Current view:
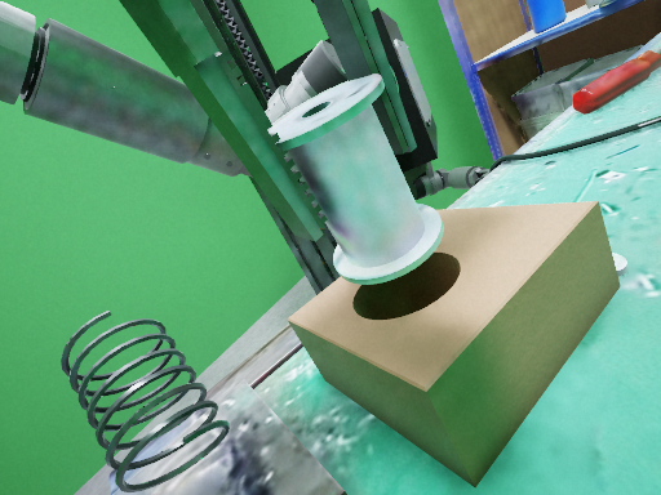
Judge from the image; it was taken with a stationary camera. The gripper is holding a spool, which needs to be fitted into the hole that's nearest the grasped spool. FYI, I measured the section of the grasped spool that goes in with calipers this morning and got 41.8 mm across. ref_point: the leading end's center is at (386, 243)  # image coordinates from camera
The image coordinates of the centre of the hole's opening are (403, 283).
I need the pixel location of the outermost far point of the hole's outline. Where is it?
(393, 261)
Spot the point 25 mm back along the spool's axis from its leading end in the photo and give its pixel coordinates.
(358, 187)
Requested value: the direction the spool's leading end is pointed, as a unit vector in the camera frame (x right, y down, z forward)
[0.46, 0.74, 0.49]
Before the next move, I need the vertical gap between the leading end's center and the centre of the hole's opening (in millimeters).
18
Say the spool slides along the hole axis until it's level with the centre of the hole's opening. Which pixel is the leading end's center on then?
(405, 282)
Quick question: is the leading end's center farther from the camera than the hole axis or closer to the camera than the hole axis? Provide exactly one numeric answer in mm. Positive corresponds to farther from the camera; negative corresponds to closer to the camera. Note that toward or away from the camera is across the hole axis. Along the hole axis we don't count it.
0
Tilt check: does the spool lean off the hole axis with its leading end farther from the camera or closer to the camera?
farther
